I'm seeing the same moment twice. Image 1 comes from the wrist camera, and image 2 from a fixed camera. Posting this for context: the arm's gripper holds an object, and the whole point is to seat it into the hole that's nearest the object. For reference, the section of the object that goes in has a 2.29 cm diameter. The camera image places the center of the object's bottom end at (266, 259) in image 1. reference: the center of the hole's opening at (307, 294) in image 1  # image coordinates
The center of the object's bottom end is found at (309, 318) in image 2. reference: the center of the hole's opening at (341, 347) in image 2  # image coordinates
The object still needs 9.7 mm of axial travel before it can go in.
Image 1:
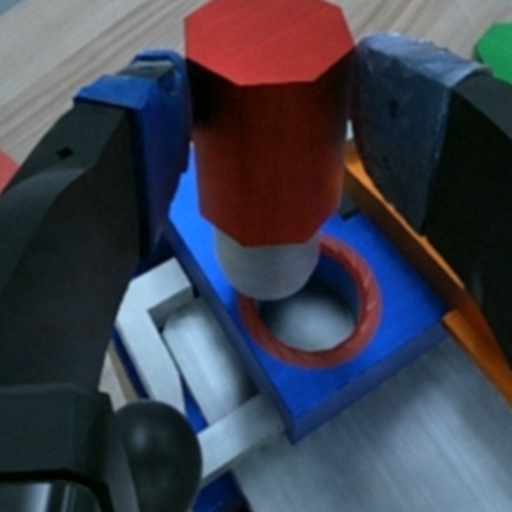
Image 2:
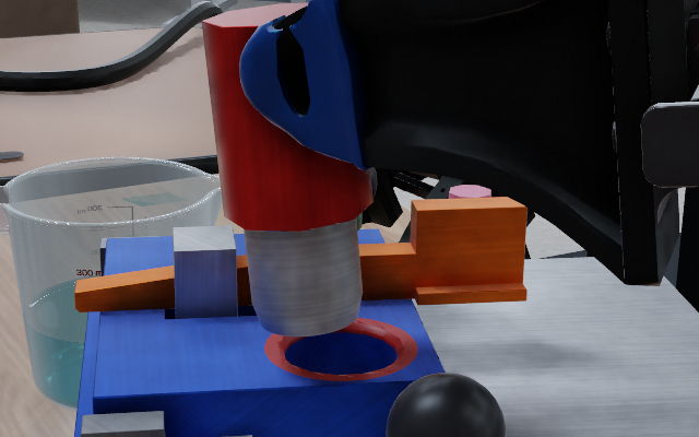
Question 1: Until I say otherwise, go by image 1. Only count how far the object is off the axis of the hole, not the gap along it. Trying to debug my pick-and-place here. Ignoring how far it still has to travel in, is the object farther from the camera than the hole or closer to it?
Farther
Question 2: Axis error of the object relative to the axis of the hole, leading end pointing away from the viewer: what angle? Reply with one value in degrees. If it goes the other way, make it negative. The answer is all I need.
-6
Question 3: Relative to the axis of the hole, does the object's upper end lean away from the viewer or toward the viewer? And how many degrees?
6 degrees away
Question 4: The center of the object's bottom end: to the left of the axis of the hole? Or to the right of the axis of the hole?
Left
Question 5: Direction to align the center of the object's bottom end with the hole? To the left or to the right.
Right
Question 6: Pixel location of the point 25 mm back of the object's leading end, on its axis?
(266, 184)
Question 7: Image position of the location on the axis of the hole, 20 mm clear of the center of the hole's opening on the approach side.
(311, 247)
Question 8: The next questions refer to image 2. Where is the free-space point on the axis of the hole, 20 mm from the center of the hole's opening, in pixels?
(341, 260)
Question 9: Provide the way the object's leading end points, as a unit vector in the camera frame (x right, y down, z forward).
[0.08, 0.96, 0.28]
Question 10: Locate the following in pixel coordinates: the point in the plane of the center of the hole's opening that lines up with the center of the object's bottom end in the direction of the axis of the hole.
(309, 361)
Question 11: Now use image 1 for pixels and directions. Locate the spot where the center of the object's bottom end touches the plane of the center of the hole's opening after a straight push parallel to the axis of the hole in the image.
(266, 281)
